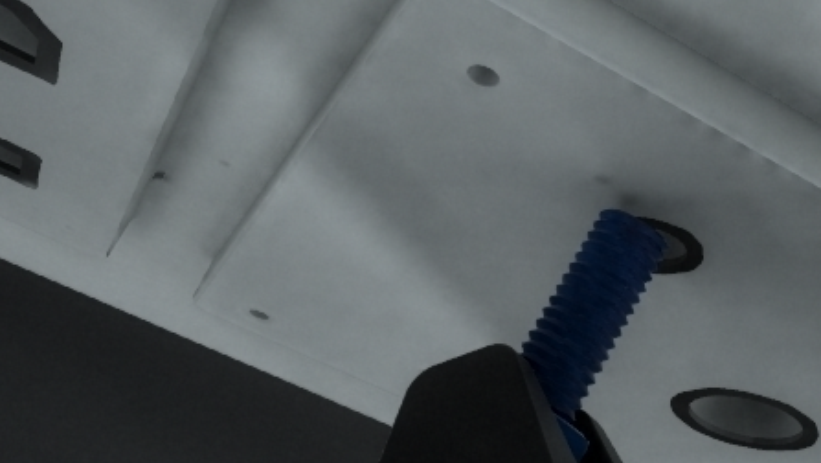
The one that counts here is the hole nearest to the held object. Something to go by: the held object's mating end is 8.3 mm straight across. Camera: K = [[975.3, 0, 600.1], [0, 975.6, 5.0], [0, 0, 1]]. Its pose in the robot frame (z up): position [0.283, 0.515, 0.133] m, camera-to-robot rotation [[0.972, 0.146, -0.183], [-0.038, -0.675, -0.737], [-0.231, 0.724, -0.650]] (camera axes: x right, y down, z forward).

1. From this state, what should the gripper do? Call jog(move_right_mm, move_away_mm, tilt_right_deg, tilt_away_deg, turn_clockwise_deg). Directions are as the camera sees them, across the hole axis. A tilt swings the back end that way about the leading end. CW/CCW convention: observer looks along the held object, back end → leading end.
jog(1.9, 9.7, 17, -13, 0)
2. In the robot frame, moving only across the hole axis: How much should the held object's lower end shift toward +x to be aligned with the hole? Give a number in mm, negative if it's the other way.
+1
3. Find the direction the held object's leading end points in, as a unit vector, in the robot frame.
[0.31, 0.18, -0.93]
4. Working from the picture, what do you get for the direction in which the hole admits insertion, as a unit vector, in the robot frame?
[0.00, 0.00, -1.00]
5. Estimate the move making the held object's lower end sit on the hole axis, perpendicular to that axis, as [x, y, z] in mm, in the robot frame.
[0.8, -9.9, 0.0]
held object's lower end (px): (635, 228)
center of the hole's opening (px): (649, 246)
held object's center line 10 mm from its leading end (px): (587, 310)
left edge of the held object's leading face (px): (602, 208)
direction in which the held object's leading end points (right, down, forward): [0.51, -0.75, 0.42]
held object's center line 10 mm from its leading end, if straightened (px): (615, 315)
